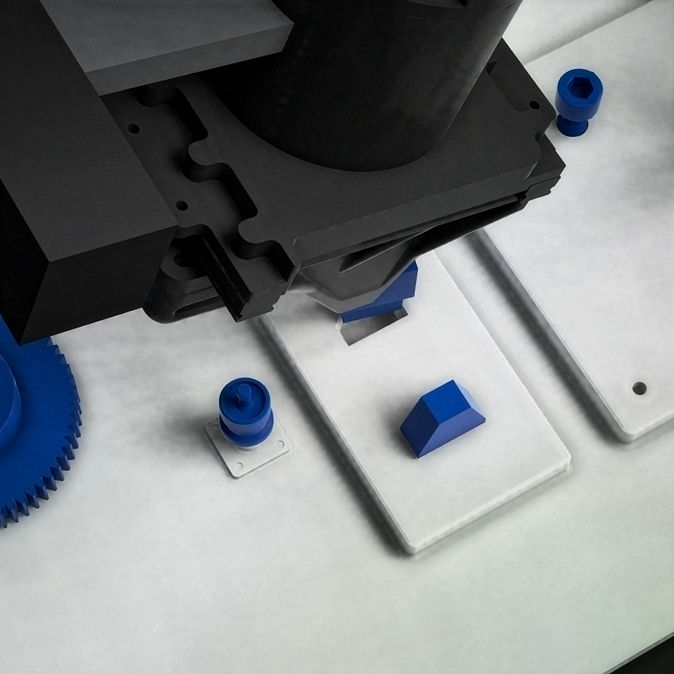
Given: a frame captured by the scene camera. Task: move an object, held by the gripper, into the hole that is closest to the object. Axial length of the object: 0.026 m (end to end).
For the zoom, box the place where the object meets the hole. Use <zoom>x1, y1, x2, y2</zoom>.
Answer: <zoom>270, 220, 420, 370</zoom>
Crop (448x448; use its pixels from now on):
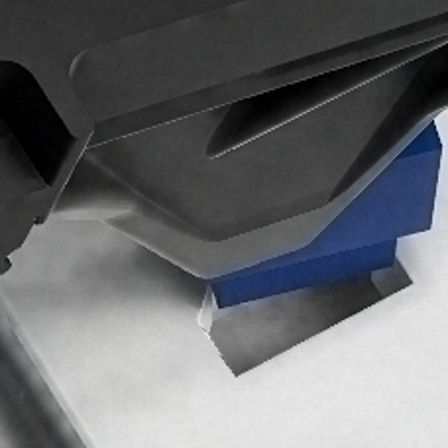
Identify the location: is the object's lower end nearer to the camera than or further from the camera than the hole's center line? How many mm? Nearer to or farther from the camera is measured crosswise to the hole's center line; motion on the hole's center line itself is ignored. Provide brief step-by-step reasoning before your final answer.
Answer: Leading end at (294, 249), hole at (295, 285)
Gap along the axis ≈ 0.5 mm
Pushed straight in, it lands at (294, 252)
Its miss has a component of 33.4 px further from the camera
Scale that way ≈ 10.01 px/mm
Offset = 33.4 / 10.01 = 3.3 mm
So: Further, 3.3 mm
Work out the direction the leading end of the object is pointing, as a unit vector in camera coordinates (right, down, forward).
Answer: [-0.03, 0.42, 0.91]
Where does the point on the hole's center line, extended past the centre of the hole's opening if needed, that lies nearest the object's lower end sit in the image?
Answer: (296, 282)
